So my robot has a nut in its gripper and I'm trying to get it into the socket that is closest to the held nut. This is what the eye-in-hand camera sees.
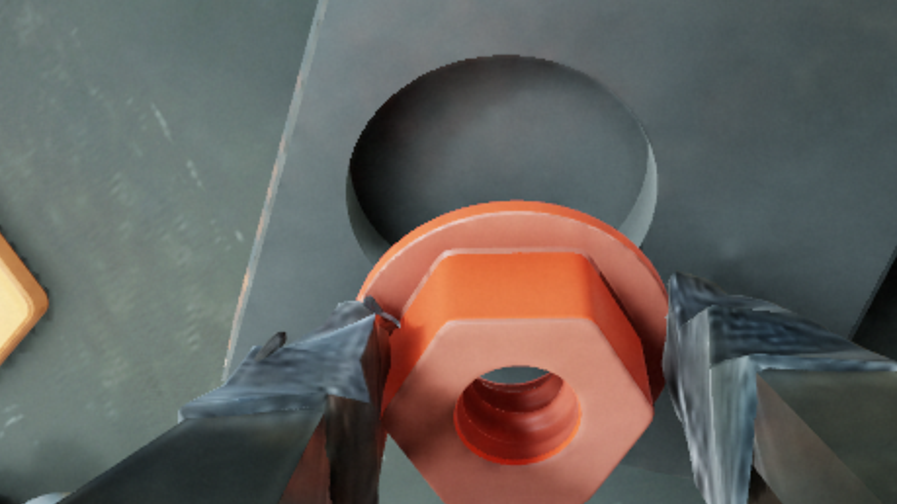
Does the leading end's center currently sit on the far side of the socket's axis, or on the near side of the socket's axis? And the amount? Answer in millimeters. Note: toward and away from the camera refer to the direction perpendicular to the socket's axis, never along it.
Far side, 2.4 mm
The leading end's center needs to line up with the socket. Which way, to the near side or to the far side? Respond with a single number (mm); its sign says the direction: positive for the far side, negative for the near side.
-2.4
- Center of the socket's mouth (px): (502, 195)
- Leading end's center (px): (511, 335)
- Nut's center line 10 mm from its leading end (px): (516, 394)
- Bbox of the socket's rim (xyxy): [345, 55, 657, 320]
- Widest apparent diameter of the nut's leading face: 321 px
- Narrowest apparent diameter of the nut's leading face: 260 px
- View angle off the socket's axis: 32 deg
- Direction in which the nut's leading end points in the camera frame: [-0.03, -0.49, 0.87]
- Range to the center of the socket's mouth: 17.1 cm
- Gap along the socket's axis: 24.5 mm
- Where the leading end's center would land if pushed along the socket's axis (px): (501, 212)
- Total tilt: 1 deg
